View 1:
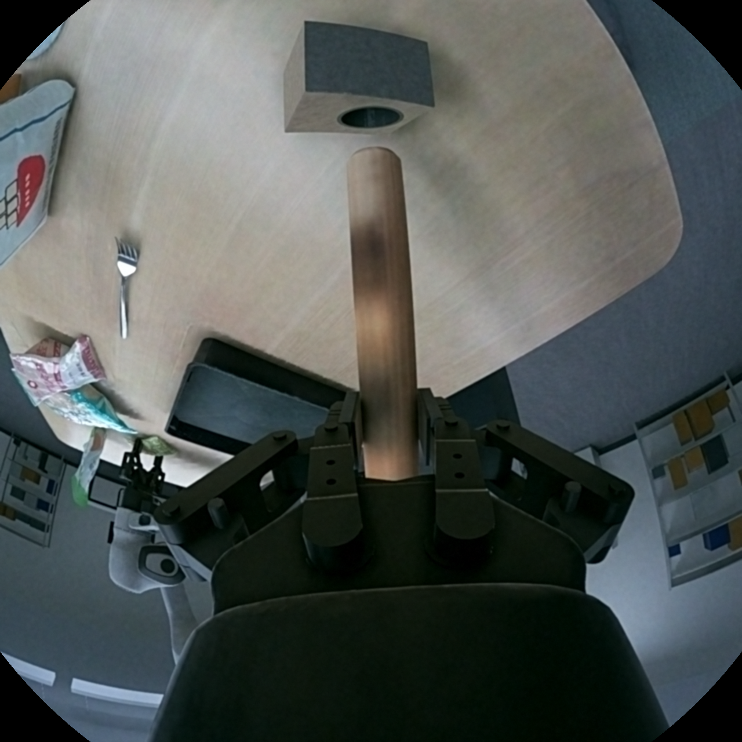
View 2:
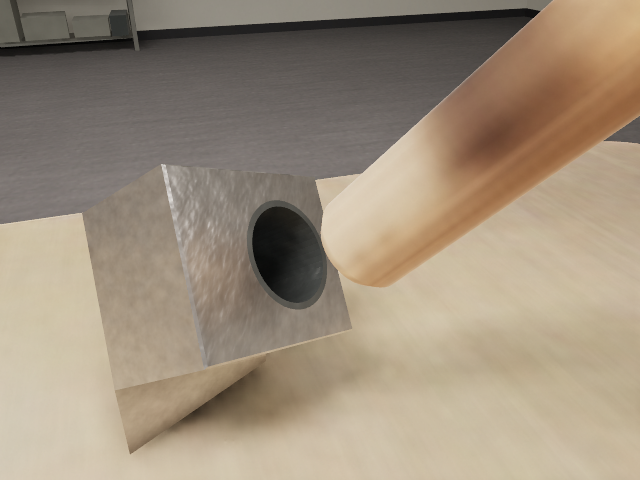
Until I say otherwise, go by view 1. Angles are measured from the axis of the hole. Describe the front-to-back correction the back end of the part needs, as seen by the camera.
Leaning away from the camera
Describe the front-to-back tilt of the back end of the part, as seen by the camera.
Leaning toward the camera
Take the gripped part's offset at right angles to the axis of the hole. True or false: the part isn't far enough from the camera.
False
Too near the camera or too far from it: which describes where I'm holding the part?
Too far from it.
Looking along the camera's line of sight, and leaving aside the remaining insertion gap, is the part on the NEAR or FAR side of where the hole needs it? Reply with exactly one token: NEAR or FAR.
FAR
